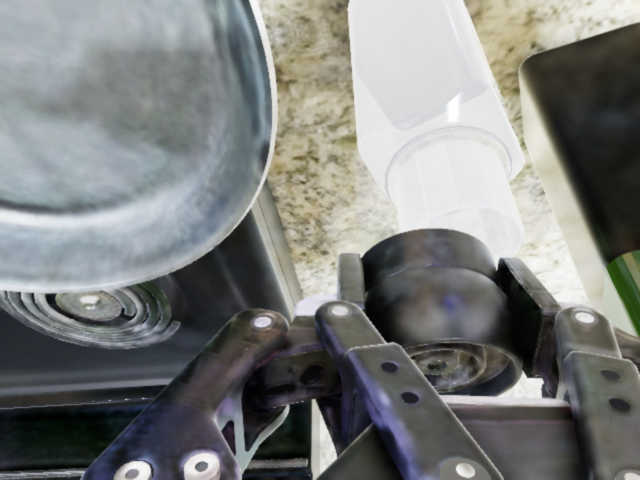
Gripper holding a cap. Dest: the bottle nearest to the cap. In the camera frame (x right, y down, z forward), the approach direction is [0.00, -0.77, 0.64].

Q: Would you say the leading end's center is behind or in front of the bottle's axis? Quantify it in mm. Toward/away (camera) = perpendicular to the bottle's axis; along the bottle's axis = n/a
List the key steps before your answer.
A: Leading end at [423, 273], bottle at [462, 245]
Gap along the axis ≈ 7.5 mm
Pushed straight on, it lands at [420, 255]
Its miss has a component of 3.3 px away from the viewer
Scale that way ≈ 1.73 px/mm
Offset = 3.3 / 1.73 = 1.9 mm
Answer: 1.9 mm behind
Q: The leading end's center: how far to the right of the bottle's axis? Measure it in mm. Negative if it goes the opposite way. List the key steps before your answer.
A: Leading end at [423, 273], bottle at [462, 245]
Gap along the axis ≈ 7.5 mm
Pushed straight on, it lands at [420, 255]
Its miss has a component of 43.3 px to the left
Scale that way ≈ 2.94 px/mm
Offset = 43.3 / 2.94 = 14.7 mm
Answer: -14.7
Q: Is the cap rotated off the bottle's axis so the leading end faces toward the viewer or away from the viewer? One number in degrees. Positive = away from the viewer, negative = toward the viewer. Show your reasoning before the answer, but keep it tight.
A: If it were straight, the cap would be seen about 55° from end-on
It's seen about 54° from end-on
Its back end leans 55 - 54 = 1° toward the viewer, so its leading end points away from the viewer
Answer: 1
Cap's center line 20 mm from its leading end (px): [430, 323]
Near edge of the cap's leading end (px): [412, 229]
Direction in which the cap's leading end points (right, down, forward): [0.01, -0.76, 0.65]
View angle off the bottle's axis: 53 deg
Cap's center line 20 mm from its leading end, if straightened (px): [431, 323]
